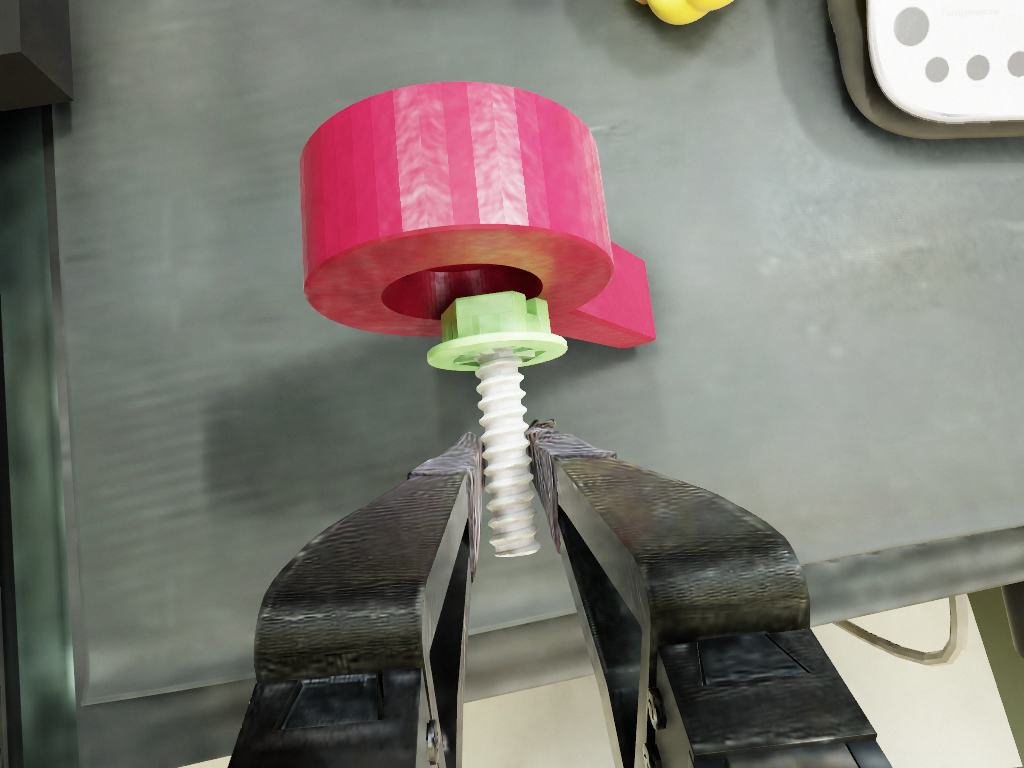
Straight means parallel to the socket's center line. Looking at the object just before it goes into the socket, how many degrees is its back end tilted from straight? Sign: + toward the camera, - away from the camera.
-1.8°
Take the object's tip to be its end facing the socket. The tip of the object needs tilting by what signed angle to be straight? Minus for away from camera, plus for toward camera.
-1.8°
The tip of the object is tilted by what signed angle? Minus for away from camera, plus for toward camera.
+1.8°
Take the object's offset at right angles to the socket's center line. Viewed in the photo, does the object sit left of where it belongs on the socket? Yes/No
No
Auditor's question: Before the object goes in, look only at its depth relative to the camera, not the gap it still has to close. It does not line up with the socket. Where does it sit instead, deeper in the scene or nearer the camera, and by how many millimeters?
Deeper in the scene, 9 mm
